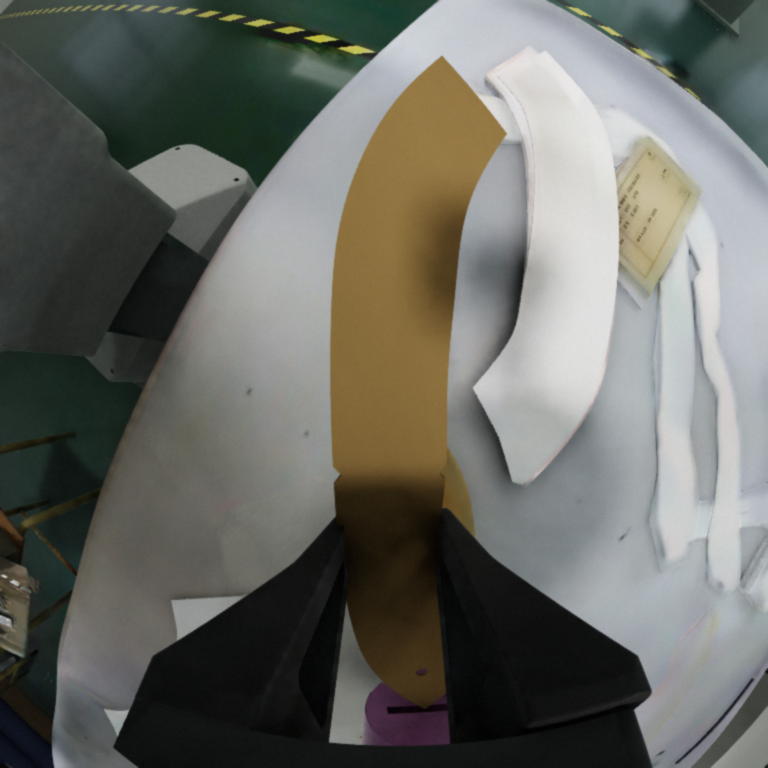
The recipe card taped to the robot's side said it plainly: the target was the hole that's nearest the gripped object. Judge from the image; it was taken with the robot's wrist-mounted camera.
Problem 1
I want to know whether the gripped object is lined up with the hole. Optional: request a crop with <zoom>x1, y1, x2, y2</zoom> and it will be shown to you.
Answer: <zoom>310, 538, 540, 768</zoom>
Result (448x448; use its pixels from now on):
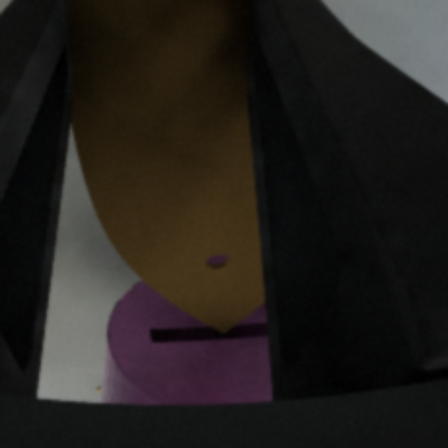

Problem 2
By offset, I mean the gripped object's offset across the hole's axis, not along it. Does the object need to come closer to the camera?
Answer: No.

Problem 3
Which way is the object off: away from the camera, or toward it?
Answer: toward

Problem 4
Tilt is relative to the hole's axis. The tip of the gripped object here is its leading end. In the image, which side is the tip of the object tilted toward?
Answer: Right

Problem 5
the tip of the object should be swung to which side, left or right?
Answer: left

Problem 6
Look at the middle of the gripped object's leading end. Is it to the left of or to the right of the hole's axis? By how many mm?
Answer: 0 mm

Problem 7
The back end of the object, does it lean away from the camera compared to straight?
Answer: No
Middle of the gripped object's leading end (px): (223, 331)
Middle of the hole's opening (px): (223, 332)
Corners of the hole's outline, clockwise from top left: (149, 328), (291, 320), (296, 332), (151, 342)
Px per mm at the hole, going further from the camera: 3.0
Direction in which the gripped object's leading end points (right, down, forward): [0.00, 0.98, 0.18]
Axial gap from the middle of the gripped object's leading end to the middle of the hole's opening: 3 mm
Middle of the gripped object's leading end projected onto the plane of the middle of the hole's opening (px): (221, 340)
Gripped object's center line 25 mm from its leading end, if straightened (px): (239, 257)
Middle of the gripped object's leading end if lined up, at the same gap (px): (225, 323)
